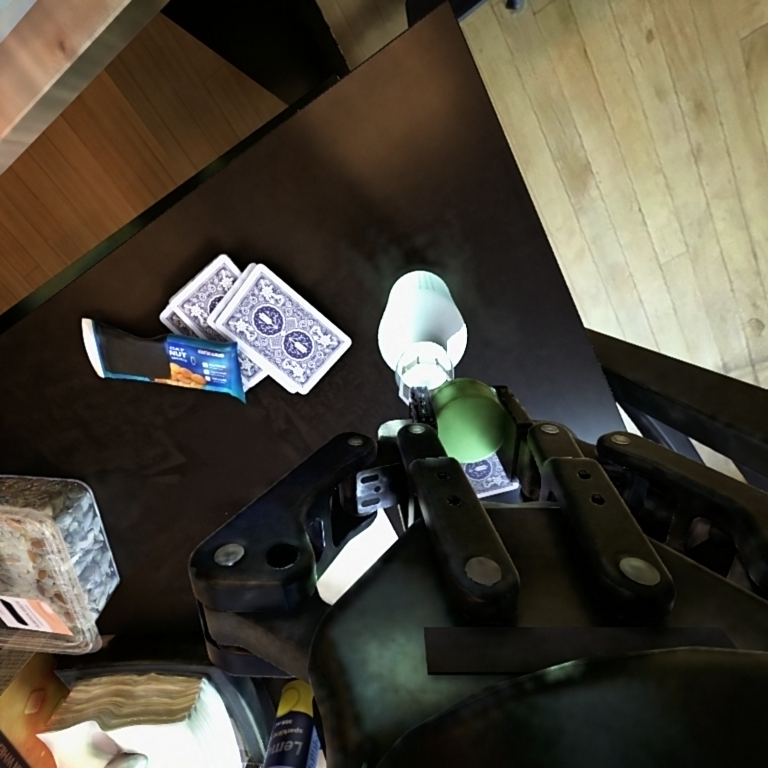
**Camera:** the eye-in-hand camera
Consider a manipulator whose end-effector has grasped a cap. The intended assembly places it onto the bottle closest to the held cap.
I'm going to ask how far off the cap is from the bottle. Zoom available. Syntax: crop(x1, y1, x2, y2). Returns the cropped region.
crop(350, 320, 550, 520)
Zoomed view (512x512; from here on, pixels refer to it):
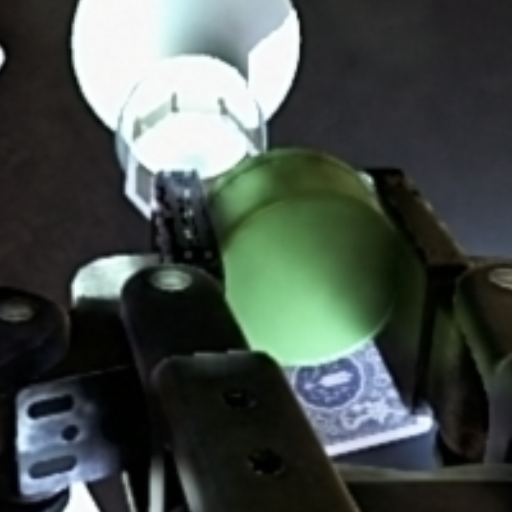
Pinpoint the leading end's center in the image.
[286, 233]
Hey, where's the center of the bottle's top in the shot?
[192, 174]
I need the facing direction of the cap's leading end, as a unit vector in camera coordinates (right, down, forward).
[0.00, -0.37, 0.93]
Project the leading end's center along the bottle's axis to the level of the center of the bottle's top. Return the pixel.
[278, 199]
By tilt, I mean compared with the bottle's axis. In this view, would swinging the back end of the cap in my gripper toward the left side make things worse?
No
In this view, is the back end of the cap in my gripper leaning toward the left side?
No
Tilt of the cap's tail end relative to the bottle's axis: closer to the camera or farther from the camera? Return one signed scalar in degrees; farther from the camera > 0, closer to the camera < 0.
-2
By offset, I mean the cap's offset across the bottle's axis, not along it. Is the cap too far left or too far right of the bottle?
right
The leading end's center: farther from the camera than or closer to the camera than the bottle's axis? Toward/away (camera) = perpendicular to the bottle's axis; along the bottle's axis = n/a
Farther
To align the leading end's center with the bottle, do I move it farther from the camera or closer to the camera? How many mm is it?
6.5 mm closer
